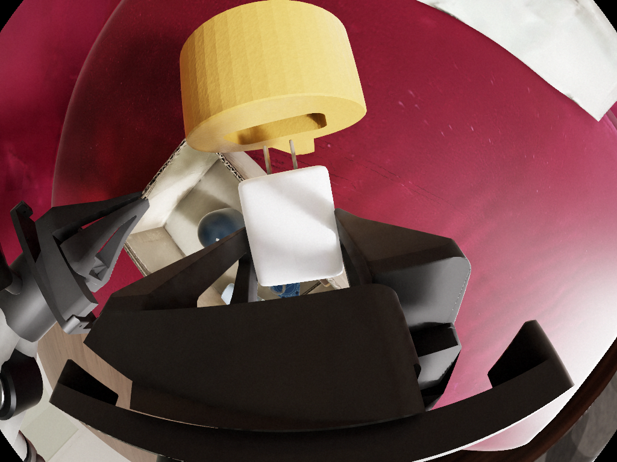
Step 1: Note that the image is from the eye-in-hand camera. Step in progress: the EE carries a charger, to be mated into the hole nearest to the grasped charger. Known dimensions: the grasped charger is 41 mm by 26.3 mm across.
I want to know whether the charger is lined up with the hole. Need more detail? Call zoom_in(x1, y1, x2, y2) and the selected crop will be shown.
zoom_in(150, 70, 410, 330)
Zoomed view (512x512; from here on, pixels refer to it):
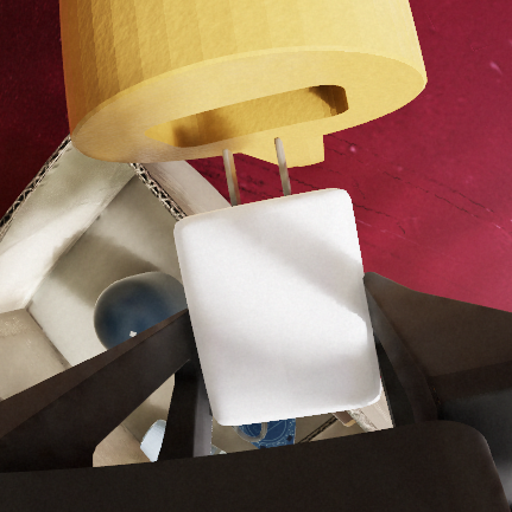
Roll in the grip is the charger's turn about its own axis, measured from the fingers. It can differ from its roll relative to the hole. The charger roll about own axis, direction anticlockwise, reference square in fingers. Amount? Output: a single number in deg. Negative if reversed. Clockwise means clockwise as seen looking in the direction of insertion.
-1
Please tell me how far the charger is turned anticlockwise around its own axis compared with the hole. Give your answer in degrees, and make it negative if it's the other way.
-4
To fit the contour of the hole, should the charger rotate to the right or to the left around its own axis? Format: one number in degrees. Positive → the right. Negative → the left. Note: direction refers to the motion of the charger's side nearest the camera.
-4
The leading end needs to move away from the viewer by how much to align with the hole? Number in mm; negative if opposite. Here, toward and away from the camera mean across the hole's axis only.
-2
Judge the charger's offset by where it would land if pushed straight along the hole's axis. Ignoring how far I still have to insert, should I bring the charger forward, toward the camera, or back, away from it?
I should bring it forward.
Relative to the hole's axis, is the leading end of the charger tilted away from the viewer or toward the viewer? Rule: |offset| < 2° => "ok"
ok
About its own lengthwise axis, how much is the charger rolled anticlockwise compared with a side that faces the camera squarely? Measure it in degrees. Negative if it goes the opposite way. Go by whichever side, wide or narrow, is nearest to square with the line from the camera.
+8
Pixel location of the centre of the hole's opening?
(250, 118)
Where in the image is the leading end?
(252, 144)
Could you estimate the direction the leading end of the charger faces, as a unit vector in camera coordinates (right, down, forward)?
[-0.17, -0.97, -0.16]
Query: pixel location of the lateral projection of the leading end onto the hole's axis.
(254, 142)
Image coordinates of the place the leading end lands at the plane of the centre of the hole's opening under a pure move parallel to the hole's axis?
(248, 121)
